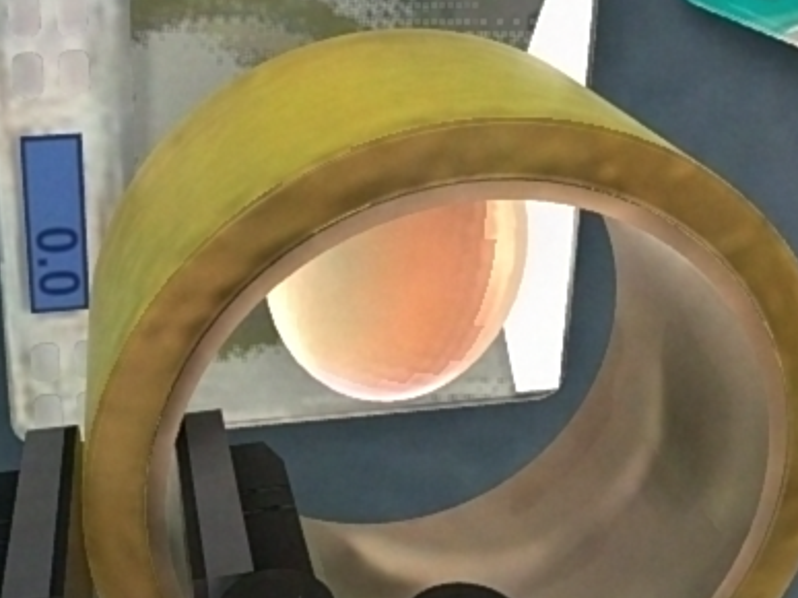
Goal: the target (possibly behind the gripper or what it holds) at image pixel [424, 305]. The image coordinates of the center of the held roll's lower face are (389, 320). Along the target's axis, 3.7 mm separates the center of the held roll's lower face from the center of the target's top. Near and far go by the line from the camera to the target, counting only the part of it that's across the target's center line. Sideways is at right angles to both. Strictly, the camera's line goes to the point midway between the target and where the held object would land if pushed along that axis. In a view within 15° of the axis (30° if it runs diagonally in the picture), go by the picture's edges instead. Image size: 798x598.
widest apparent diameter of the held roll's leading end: 596 px
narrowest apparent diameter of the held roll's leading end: 530 px
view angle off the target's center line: 29°
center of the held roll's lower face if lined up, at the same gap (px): (429, 314)
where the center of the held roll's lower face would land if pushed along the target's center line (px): (384, 311)
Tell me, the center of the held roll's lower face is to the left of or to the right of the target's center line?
left
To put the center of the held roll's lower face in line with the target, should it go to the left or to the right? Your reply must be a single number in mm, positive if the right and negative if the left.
+6.4
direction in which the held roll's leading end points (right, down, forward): [-0.14, -0.31, 0.94]
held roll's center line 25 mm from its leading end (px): (425, 391)
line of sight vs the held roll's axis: 28°
